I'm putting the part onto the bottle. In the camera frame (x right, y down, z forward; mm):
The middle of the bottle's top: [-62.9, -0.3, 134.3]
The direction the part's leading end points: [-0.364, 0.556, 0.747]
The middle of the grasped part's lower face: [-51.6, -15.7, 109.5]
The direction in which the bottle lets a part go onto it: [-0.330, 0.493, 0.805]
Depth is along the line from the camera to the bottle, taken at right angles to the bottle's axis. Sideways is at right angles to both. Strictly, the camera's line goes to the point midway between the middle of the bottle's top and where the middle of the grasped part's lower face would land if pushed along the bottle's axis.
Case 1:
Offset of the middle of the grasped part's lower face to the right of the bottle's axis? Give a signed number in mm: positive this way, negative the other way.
1.0
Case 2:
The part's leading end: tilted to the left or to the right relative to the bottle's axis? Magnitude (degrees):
Left, 3 degrees
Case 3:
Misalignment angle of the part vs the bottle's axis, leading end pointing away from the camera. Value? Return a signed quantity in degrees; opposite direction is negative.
-4
